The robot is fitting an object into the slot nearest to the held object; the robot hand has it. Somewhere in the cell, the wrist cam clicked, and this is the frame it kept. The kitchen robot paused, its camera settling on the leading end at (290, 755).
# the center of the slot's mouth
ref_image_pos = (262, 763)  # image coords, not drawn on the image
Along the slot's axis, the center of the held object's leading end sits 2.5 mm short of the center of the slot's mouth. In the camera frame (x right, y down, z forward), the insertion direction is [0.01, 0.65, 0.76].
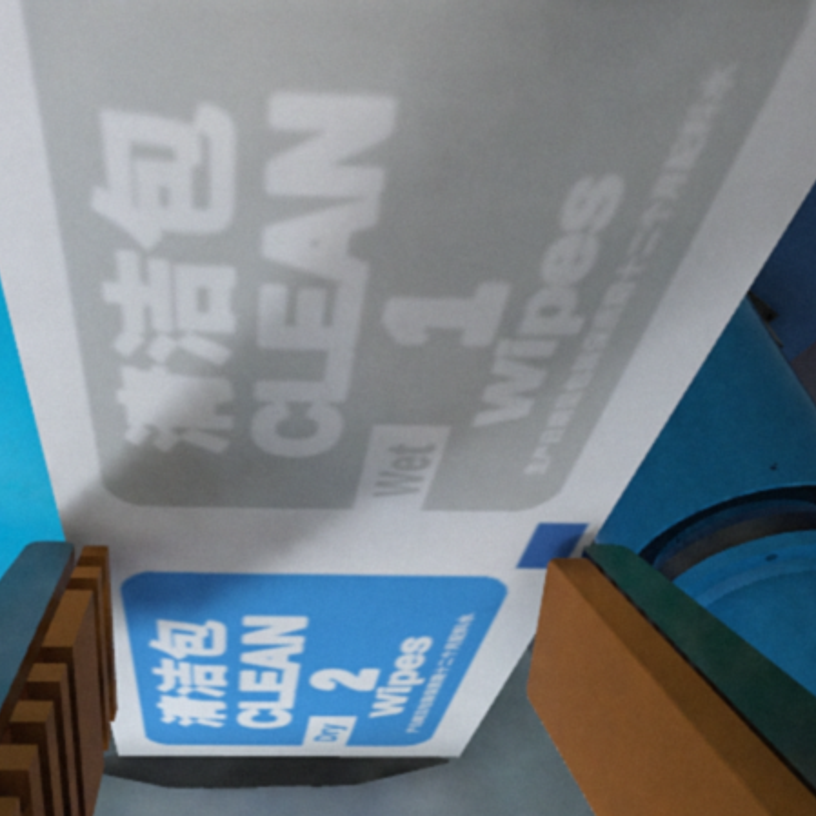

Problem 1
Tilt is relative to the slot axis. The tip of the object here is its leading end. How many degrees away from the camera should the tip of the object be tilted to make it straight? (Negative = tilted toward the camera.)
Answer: -3°
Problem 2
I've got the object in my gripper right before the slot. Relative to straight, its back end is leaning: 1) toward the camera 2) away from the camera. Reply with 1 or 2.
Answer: 1
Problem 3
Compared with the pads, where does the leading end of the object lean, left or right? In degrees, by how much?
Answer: 1° left
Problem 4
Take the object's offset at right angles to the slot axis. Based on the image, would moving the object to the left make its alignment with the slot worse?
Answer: No
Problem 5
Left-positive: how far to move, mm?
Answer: 3.7 mm
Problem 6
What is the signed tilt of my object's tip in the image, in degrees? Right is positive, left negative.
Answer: -3°
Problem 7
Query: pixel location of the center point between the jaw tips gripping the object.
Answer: (326, 625)
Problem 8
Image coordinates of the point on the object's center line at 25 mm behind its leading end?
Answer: (307, 665)
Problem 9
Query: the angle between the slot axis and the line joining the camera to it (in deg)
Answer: 24
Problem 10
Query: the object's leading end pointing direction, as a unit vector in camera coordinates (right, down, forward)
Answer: [-0.04, 0.61, 0.79]
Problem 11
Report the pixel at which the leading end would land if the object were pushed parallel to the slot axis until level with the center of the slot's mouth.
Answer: (289, 763)
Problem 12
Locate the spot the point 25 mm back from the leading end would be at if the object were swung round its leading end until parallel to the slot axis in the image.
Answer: (294, 655)
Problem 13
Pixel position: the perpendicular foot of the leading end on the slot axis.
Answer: (262, 755)
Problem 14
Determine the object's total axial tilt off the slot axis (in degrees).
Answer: 4
